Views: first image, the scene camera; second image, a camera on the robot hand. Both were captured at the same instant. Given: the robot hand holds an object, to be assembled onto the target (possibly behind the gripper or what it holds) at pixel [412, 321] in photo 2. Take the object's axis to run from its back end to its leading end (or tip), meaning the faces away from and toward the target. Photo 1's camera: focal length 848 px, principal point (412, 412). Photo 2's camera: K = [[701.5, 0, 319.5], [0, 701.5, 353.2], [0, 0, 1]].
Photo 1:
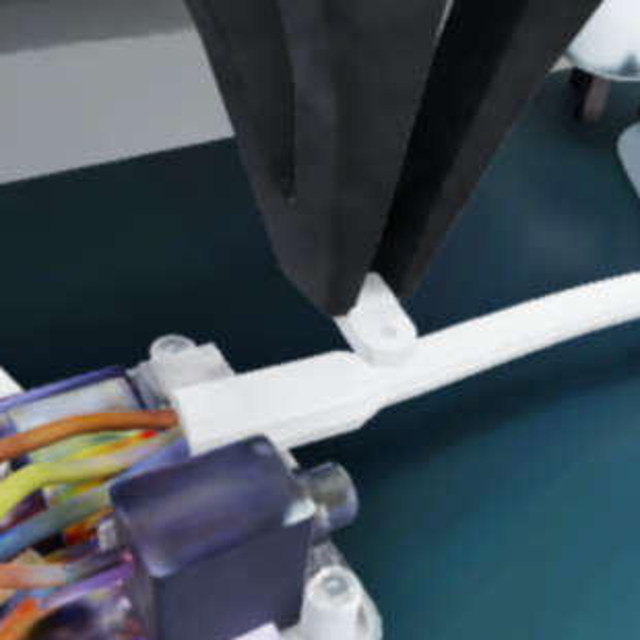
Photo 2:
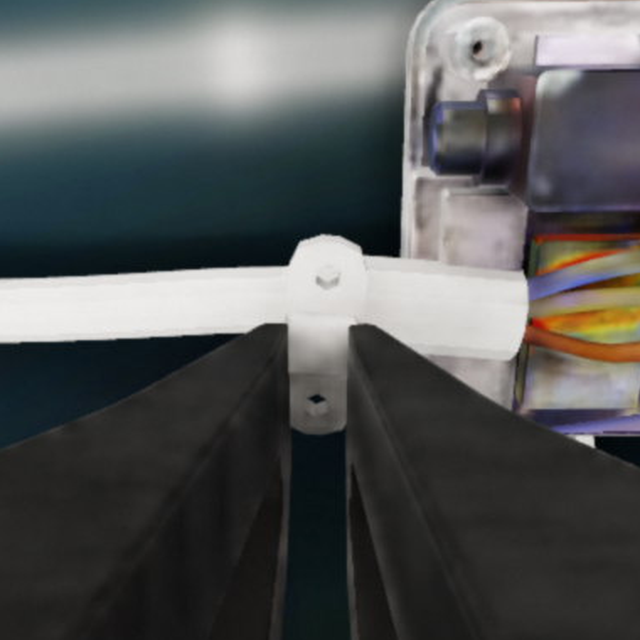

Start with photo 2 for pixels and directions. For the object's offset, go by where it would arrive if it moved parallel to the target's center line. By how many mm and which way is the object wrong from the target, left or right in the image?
10.2 mm left
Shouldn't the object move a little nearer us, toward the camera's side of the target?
No
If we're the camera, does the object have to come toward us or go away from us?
away from us
